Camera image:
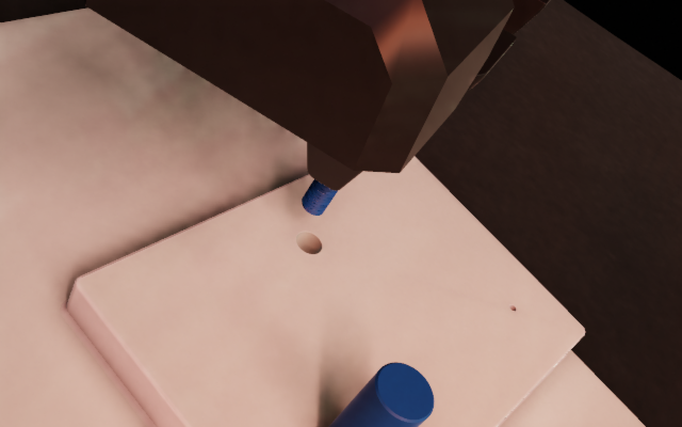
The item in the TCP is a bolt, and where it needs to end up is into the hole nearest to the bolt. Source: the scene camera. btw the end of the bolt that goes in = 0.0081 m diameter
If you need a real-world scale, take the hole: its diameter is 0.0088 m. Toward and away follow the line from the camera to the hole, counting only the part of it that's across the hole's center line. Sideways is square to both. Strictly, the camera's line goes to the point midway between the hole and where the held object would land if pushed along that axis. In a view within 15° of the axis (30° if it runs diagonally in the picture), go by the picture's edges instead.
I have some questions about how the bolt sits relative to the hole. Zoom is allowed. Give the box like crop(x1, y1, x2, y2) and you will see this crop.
crop(250, 180, 360, 290)
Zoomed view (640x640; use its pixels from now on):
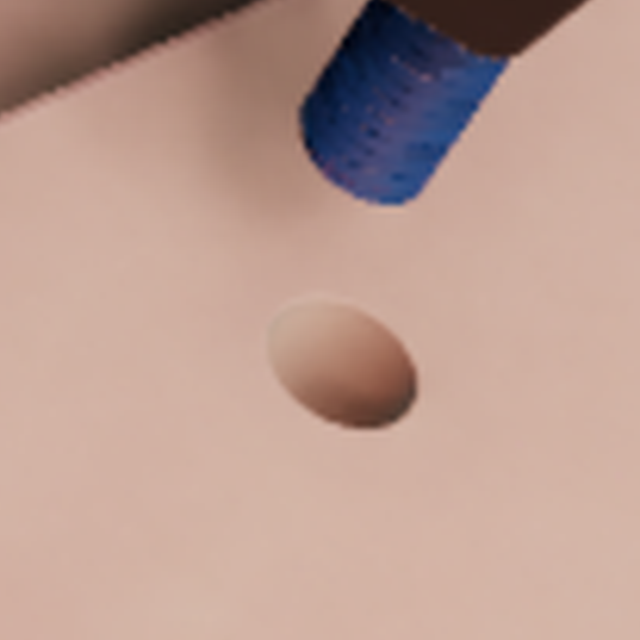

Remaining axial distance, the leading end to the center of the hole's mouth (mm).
15 mm

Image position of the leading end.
(363, 145)

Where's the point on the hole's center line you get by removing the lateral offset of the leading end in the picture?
(448, 198)

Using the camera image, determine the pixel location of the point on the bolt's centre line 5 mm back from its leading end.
(401, 88)

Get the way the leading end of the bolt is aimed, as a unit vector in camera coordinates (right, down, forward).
[-0.43, 0.61, 0.67]

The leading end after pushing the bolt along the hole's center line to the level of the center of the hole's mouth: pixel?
(260, 311)

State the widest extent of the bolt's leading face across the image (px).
150

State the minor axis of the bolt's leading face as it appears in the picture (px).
101

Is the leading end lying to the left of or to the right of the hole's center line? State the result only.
left

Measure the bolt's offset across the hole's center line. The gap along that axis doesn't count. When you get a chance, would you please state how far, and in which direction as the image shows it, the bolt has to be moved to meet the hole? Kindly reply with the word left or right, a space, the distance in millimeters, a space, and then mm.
right 5 mm

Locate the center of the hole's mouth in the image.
(343, 362)
